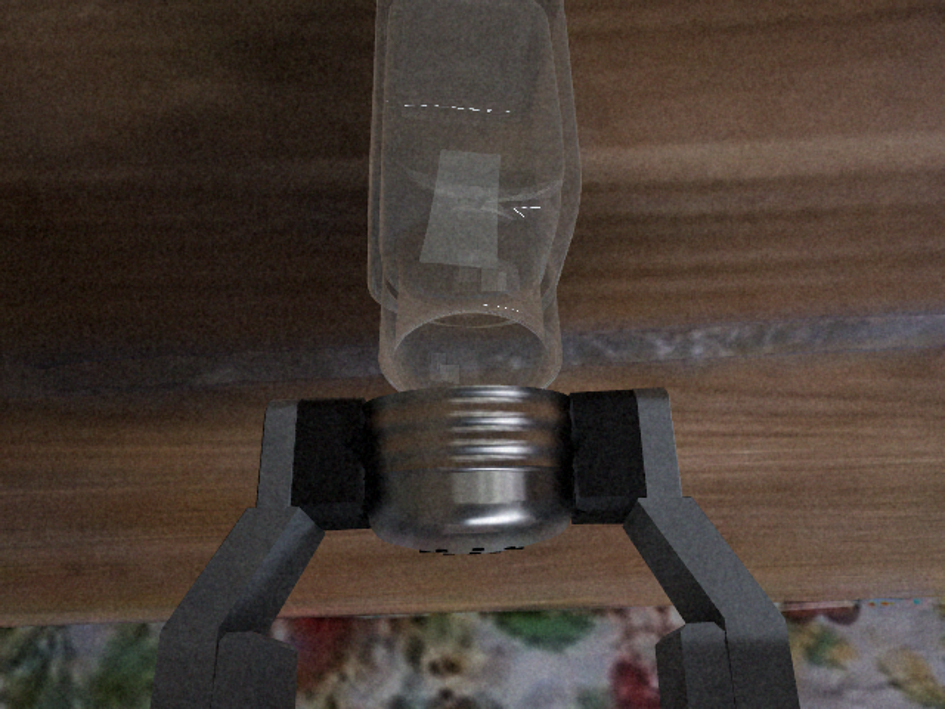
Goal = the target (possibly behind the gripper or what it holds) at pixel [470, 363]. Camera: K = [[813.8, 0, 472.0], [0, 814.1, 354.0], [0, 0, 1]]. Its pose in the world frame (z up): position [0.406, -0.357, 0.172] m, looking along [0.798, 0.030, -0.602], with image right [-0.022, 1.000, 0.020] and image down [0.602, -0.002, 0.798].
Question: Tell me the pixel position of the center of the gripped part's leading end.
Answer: [466, 406]
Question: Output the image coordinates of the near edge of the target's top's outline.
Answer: [469, 302]
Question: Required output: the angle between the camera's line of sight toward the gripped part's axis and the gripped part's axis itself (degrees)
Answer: 80
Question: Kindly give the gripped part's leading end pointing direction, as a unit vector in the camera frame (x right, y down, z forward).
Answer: [-0.04, -0.97, 0.24]
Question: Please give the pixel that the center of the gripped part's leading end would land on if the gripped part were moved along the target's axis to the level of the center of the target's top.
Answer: [466, 361]
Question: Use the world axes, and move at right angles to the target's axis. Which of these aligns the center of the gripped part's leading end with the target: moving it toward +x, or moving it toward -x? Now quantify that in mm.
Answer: 0.3 mm +x
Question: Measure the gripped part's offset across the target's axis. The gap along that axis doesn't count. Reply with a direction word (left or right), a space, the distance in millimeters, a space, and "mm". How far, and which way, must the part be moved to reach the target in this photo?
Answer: right 0.8 mm
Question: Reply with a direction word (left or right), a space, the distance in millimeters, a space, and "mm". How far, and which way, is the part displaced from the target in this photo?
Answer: left 0.8 mm
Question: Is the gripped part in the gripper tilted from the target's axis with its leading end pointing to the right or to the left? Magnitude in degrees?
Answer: 1° left
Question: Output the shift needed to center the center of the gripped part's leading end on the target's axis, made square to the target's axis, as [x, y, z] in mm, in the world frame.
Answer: [0.3, 0.8, 0.0]
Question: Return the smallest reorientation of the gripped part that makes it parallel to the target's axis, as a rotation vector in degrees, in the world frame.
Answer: [2, -23, 0]
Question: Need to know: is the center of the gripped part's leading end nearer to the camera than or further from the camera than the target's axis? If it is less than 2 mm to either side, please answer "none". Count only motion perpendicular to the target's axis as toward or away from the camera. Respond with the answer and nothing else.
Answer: none
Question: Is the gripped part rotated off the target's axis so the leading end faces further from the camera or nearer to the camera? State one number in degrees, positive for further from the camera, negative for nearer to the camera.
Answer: -23
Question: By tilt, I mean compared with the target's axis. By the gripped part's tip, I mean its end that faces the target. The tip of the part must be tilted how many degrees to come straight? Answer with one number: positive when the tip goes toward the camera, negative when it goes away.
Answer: -23°
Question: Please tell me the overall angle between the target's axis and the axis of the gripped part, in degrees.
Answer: 23
